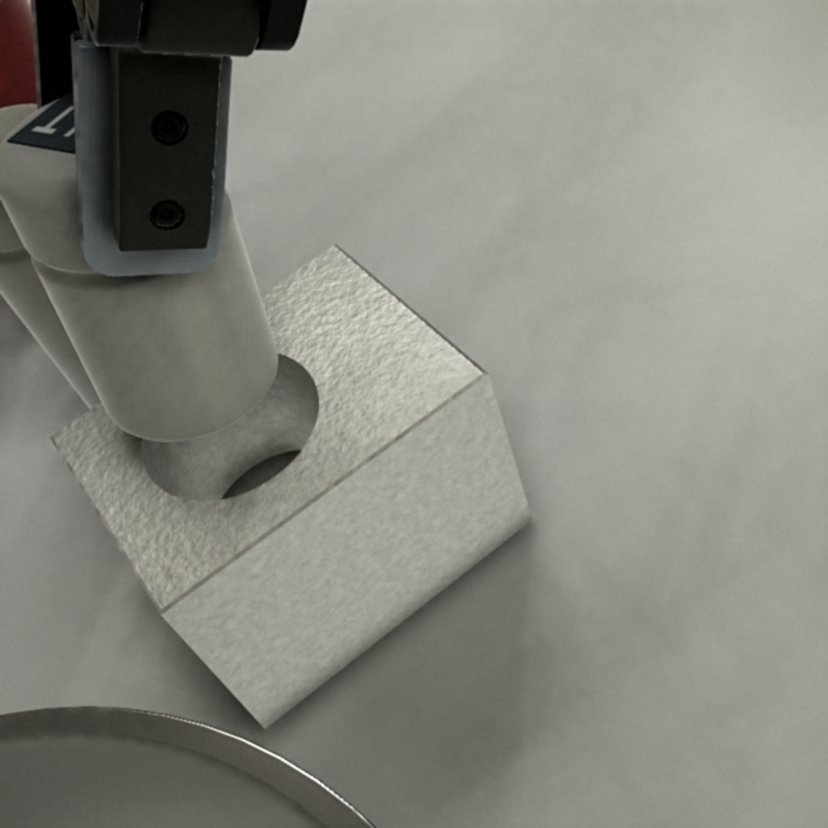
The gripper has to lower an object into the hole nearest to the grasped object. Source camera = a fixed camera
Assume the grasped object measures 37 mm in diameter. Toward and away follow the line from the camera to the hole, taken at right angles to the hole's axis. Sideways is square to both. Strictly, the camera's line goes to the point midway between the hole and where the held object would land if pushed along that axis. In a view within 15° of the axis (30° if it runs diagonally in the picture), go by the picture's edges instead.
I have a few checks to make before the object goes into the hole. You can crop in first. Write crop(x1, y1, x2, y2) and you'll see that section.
crop(0, 150, 450, 600)
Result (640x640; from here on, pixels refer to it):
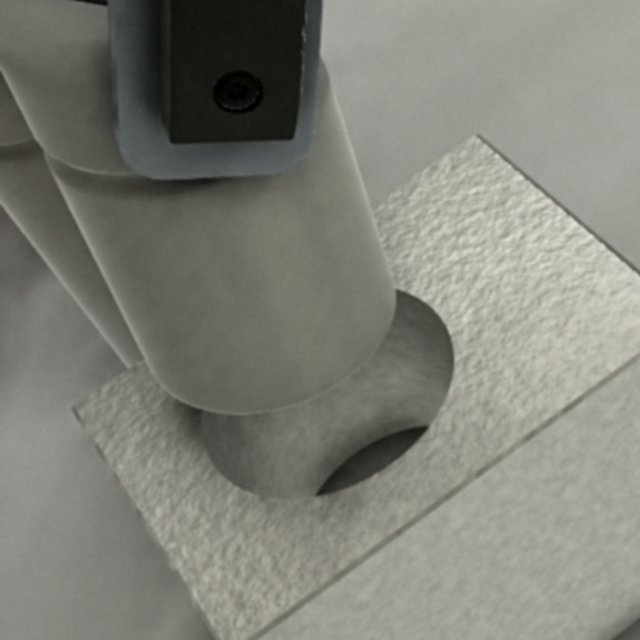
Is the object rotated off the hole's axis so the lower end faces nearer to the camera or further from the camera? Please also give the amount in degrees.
Nearer, 2 deg
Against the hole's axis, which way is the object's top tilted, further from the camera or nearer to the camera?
Further
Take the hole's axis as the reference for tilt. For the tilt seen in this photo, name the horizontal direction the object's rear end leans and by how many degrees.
Right, 8°
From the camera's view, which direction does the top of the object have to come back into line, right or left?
Left
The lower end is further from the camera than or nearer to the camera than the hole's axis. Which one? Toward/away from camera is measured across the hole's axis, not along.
Further
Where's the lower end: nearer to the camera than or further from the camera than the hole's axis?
Further
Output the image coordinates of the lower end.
[276, 330]
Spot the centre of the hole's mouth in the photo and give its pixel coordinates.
[326, 386]
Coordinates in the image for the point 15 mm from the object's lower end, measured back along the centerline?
[245, 253]
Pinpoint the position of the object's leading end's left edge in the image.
[160, 383]
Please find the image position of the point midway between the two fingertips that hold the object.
[165, 79]
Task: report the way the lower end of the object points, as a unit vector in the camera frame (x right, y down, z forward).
[0.14, 0.70, 0.70]
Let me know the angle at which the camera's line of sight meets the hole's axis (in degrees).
45 deg
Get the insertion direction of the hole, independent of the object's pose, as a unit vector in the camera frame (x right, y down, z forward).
[0.24, 0.61, 0.75]
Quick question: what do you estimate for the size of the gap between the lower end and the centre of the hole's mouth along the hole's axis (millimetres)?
4.1 mm
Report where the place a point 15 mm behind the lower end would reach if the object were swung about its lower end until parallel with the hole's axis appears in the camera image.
[232, 262]
